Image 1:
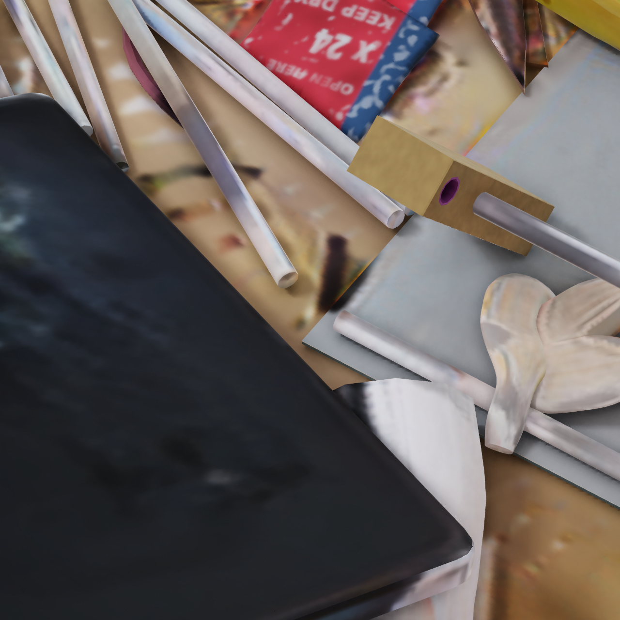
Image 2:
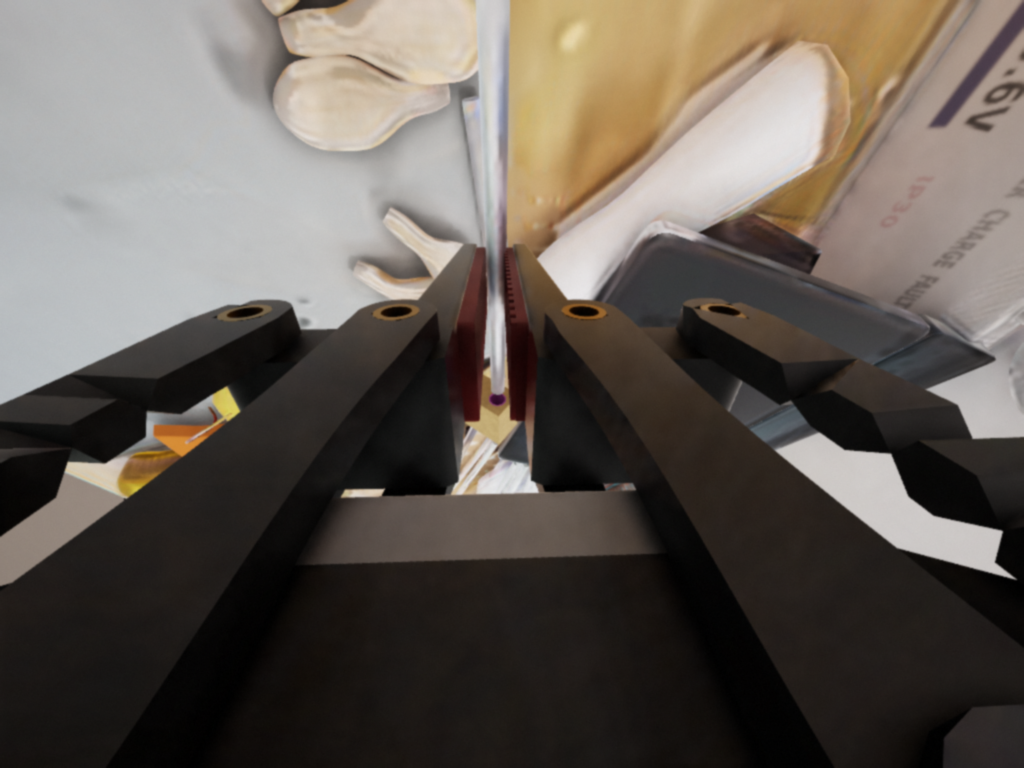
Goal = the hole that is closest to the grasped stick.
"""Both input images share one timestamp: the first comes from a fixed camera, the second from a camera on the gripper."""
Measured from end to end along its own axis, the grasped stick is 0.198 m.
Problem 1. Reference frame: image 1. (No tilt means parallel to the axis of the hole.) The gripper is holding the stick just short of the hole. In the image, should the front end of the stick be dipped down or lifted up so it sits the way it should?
up

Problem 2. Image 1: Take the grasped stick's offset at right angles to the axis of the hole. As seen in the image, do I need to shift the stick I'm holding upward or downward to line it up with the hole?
downward

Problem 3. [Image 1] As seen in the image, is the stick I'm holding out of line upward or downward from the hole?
upward

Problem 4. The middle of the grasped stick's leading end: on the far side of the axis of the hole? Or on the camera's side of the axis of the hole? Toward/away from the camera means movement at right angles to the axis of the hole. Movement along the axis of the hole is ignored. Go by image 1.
Camera's side
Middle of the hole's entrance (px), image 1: [449, 191]
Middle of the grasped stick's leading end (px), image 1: [479, 202]
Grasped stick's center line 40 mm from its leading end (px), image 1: [594, 261]
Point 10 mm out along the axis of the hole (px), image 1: [476, 207]
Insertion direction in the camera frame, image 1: [-0.75, -0.49, 0.46]
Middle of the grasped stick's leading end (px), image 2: [497, 389]
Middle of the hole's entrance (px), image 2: [497, 399]
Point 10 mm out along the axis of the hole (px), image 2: [497, 387]
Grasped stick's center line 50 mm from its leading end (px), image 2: [496, 316]
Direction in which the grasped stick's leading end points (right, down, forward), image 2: [-0.03, 0.60, 0.80]
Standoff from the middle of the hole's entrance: 11.0 mm
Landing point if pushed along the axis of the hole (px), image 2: [498, 402]
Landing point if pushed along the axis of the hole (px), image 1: [449, 185]
